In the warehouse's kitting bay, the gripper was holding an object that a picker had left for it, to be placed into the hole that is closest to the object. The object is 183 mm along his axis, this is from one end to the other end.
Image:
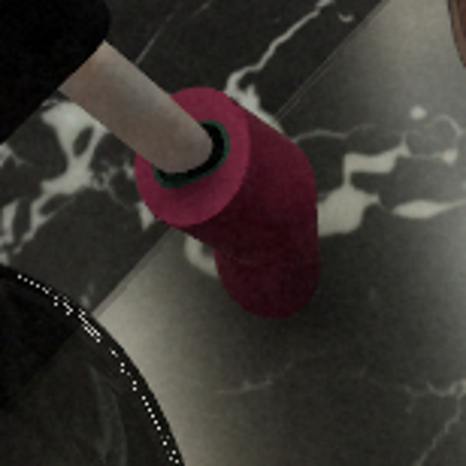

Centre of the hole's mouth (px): (189, 153)
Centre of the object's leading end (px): (195, 161)
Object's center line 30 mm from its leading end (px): (113, 91)
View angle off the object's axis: 41°
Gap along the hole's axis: 2.3 mm
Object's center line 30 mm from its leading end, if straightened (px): (114, 112)
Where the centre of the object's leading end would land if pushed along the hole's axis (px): (201, 165)

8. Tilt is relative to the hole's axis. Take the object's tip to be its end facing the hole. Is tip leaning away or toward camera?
toward

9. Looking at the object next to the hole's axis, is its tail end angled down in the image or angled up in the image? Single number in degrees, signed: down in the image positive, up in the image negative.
-6

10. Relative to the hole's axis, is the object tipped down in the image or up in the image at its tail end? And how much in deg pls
Up, 6°

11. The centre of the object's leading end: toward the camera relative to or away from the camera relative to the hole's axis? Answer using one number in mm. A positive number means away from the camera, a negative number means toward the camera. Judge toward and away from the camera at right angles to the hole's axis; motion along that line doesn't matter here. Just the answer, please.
-3.9

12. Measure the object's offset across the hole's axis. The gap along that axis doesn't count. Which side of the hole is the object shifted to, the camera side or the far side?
The camera side, 3.9 mm.
